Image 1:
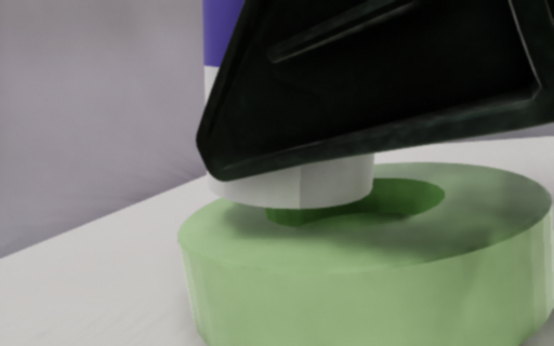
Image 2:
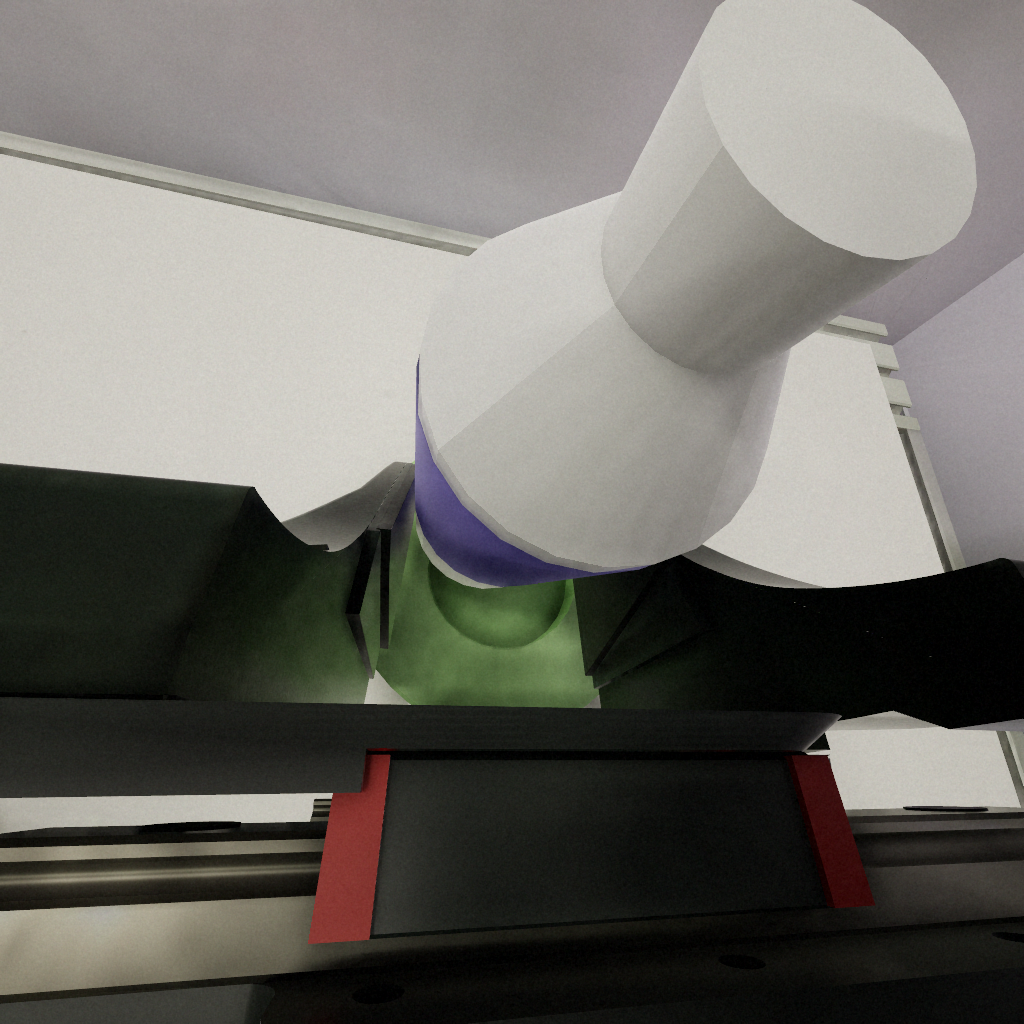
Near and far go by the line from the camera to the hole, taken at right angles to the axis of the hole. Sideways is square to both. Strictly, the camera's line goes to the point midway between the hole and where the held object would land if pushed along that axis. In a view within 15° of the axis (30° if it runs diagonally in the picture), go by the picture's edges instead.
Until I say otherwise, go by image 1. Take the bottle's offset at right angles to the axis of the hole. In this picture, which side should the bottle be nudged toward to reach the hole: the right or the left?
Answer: It should be nudged toward the right.
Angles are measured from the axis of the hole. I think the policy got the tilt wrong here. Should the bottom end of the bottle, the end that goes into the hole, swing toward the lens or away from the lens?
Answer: toward
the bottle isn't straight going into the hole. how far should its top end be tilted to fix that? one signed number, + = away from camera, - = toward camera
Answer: +3°
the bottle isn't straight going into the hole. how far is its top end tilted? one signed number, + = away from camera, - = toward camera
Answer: -3°
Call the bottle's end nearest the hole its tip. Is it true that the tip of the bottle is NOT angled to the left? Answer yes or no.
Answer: no
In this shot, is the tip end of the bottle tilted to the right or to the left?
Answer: It's tilted to the left.
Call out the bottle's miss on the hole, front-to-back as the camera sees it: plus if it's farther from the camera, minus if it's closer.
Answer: -1.5 mm
